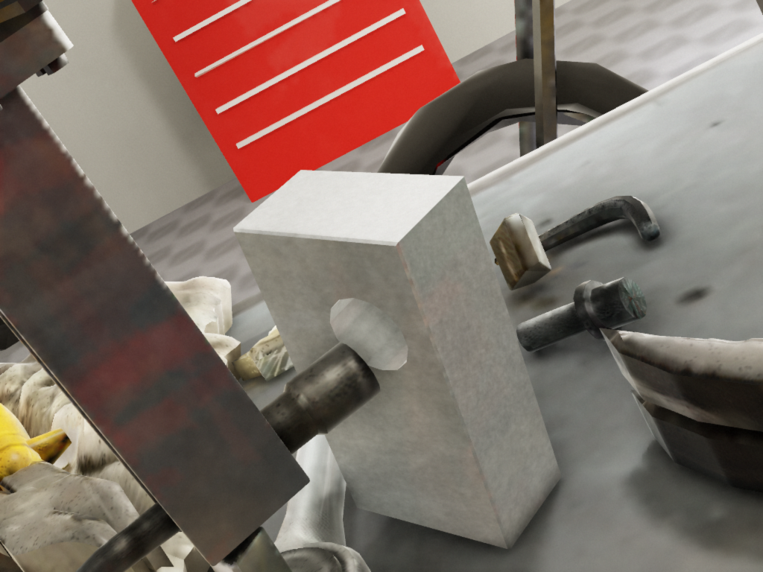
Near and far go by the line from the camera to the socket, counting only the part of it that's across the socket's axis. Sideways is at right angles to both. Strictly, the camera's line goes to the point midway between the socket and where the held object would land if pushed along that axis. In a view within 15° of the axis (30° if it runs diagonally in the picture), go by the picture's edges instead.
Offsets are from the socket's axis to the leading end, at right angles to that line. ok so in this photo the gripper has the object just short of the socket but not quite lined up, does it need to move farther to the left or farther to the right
farther to the left

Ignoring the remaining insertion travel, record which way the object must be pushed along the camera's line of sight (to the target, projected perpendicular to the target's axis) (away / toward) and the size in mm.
Toward, 3.2 mm

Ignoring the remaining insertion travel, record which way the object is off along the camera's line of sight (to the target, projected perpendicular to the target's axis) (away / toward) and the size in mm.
Away, 3.2 mm

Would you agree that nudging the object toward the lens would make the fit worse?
No

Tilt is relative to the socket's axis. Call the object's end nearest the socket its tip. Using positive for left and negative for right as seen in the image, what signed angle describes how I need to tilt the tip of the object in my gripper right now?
9°

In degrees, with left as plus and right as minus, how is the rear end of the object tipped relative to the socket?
+9°

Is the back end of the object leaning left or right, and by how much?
Left, 9°

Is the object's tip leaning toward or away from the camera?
It's leaning toward the camera.

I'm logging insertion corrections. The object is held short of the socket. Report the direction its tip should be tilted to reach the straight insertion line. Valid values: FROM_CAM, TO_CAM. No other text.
FROM_CAM

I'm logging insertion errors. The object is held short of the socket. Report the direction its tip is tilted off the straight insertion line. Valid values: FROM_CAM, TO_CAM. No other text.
TO_CAM
